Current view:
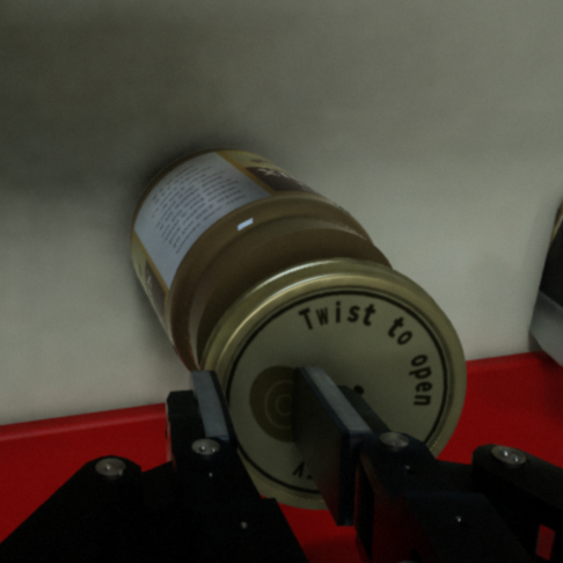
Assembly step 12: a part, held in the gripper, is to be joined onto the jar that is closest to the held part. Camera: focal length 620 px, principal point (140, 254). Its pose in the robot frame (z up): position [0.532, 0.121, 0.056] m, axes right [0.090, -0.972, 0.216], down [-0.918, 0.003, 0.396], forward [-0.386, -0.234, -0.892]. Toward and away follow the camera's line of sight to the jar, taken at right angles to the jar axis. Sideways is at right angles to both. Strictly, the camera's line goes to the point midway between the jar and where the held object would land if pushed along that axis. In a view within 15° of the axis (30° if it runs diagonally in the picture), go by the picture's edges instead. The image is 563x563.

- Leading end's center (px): (326, 382)
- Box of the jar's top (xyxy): [195, 229, 401, 418]
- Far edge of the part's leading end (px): (399, 468)
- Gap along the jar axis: 18.0 mm
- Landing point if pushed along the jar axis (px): (298, 348)
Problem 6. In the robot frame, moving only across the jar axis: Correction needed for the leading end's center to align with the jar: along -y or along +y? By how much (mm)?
+y, 0.4 mm
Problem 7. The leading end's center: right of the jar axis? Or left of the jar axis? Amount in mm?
Left, 4.3 mm
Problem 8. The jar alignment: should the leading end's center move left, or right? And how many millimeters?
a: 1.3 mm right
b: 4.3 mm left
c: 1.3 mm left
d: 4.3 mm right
d
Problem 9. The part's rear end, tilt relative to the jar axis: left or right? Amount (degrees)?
Left, 2°
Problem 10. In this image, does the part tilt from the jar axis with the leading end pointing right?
Yes
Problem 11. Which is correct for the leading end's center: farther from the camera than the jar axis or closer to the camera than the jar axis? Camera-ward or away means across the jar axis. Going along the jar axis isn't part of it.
Farther
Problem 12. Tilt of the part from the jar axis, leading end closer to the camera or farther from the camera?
Farther
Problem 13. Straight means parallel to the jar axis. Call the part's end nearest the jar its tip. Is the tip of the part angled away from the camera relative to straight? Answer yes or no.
yes
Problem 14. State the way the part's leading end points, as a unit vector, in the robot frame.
[-0.15, -0.19, -0.97]
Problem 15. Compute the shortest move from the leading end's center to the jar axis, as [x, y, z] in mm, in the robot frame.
[6.4, 0.4, 0.0]
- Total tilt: 14°
